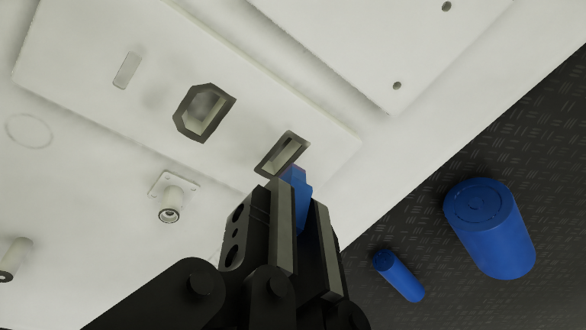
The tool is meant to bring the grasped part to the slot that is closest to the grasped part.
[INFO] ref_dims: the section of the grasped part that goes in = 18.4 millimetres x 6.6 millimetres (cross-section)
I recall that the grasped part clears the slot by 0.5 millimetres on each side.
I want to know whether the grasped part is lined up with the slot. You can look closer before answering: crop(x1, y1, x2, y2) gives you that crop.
crop(230, 130, 340, 240)
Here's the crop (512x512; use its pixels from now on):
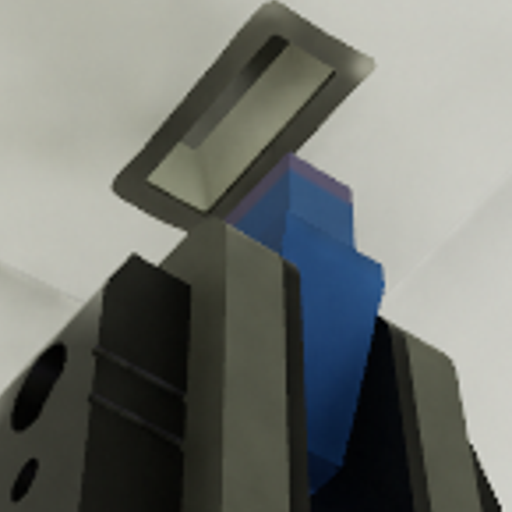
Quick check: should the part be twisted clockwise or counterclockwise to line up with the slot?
clockwise
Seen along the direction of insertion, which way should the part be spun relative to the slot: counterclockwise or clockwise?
It should be spun clockwise.
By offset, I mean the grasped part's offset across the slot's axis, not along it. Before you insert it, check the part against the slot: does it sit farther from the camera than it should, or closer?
Farther
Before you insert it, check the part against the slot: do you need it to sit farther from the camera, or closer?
Closer
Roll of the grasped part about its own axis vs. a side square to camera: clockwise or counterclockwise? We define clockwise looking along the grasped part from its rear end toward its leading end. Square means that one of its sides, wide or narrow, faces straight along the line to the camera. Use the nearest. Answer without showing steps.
clockwise
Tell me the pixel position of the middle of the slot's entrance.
(239, 128)
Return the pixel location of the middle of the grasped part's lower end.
(254, 238)
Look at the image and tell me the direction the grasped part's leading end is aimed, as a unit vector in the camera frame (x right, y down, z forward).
[-0.01, -0.62, 0.78]
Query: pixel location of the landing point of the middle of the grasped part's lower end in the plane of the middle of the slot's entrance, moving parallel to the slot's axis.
(235, 146)
